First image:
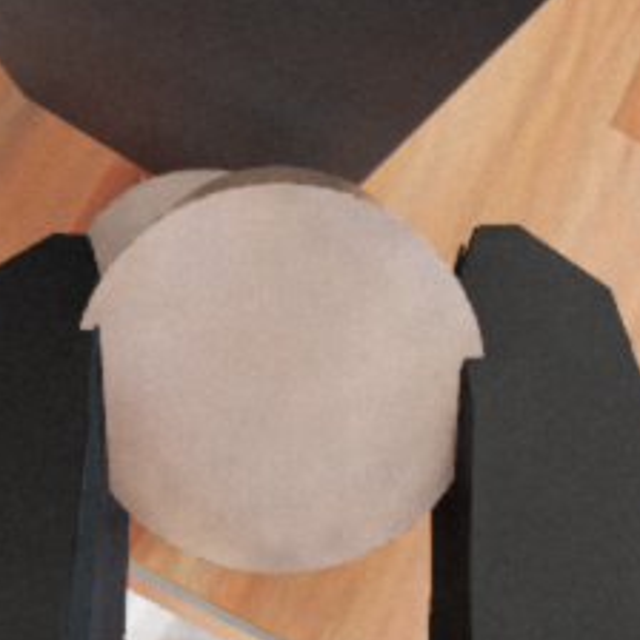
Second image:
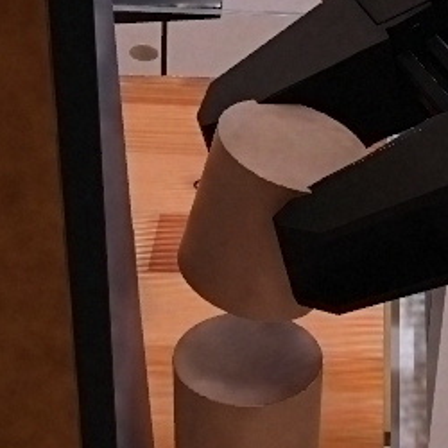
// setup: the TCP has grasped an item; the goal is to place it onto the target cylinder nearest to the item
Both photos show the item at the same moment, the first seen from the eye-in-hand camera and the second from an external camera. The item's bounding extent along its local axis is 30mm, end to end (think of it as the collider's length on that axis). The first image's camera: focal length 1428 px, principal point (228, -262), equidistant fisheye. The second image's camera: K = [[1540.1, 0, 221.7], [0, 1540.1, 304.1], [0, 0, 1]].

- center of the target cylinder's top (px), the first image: (206, 308)
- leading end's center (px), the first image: (278, 321)
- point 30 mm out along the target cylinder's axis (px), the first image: (240, 277)
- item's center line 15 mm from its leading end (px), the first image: (278, 348)
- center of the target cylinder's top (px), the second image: (248, 356)
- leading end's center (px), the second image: (249, 272)
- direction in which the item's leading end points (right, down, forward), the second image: [-0.26, 0.75, 0.61]
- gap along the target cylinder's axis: 16.0 mm
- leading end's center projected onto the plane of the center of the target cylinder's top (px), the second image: (248, 338)
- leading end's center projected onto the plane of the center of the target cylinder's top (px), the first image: (256, 333)
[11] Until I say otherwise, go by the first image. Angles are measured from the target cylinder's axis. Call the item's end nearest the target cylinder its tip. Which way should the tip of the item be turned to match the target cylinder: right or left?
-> Left
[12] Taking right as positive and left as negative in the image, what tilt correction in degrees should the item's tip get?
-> -8°
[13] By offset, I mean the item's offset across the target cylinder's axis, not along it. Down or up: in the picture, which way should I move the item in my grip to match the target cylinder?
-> up
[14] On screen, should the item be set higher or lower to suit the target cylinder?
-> higher
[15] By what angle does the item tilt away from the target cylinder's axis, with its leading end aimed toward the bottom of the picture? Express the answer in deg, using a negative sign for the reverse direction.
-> -13
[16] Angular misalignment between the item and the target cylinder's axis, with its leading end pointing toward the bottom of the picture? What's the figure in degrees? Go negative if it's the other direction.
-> -13
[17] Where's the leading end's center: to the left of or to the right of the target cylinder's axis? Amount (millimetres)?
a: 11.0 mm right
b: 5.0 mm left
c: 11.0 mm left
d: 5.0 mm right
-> d
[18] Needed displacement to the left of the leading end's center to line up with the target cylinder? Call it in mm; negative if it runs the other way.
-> +5.0
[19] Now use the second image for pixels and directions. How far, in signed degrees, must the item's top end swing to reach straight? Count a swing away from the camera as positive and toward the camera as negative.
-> +2°
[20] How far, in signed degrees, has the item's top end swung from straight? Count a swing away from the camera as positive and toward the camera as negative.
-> -2°
